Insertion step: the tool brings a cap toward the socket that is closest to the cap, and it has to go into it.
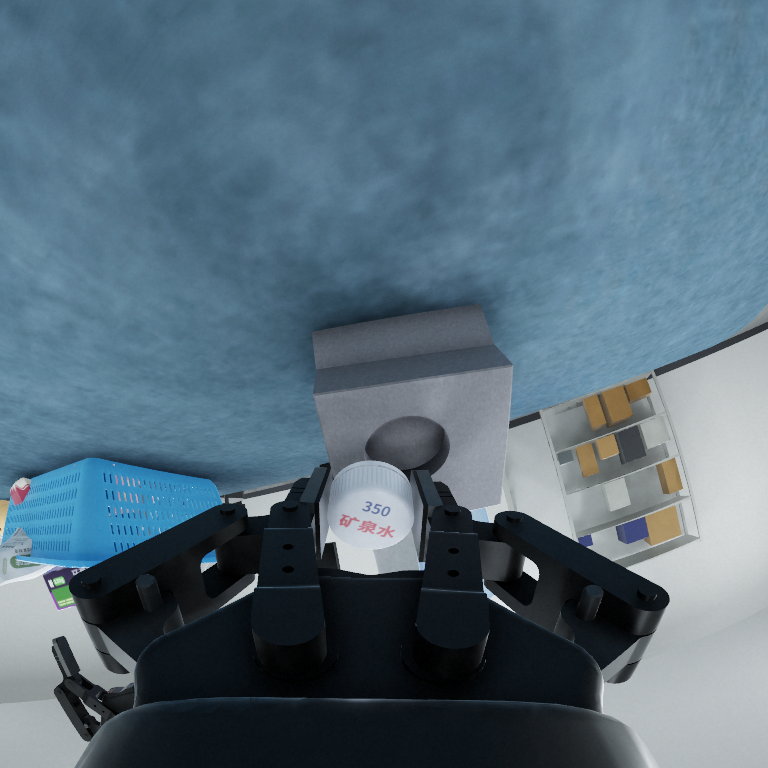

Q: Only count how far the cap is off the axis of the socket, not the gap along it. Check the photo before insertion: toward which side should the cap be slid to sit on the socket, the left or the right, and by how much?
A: The right, 18.4 mm

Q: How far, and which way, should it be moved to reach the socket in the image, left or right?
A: 18.4 mm right

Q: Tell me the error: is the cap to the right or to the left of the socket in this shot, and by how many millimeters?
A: To the left, 18.4 millimeters

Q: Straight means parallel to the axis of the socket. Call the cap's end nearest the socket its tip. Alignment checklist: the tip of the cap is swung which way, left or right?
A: right

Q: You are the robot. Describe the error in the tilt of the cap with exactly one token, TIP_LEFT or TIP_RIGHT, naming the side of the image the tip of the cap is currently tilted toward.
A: TIP_RIGHT

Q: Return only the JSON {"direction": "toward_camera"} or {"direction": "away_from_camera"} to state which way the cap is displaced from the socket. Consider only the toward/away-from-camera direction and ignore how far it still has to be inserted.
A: {"direction": "away_from_camera"}

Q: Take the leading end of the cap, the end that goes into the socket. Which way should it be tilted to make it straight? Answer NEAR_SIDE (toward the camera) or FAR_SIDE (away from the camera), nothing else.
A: NEAR_SIDE

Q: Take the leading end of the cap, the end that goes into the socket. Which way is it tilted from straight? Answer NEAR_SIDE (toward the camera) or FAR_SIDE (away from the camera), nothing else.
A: FAR_SIDE
